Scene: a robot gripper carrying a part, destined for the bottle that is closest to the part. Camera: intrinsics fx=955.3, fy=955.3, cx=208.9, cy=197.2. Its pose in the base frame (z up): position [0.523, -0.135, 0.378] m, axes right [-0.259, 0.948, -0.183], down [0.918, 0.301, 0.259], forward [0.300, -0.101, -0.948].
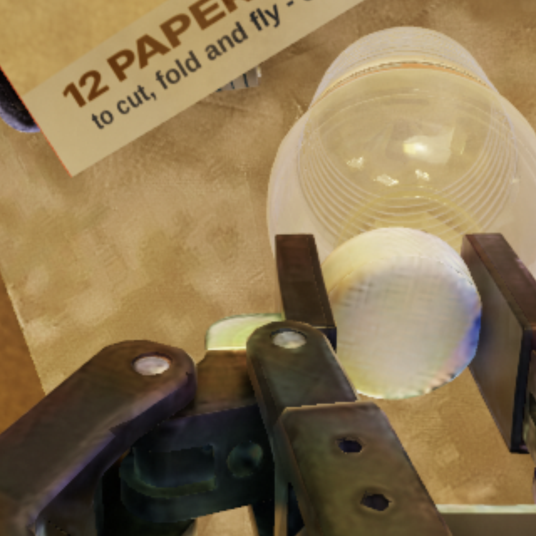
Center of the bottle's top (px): (411, 284)
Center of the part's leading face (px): (389, 300)
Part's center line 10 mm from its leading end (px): (399, 330)
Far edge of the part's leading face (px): (389, 369)
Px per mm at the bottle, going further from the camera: 5.2
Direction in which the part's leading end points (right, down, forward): [0.00, -0.41, 0.91]
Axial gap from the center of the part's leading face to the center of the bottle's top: 6.4 mm
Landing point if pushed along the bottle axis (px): (389, 287)
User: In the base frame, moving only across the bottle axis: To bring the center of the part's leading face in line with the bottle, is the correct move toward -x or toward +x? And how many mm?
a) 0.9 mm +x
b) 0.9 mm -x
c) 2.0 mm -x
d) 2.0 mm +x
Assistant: c
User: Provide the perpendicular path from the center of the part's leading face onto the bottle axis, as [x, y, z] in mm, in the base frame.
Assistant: [-2.0, 3.4, 0.0]
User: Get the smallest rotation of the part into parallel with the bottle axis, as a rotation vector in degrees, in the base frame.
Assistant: [12, -6, 0]
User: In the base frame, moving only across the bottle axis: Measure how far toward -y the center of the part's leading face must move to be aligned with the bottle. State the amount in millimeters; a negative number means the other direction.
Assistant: -3.4
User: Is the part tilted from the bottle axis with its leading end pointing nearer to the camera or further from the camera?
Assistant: Nearer
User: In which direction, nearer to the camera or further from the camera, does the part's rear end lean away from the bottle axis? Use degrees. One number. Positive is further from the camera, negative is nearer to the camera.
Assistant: 9.6
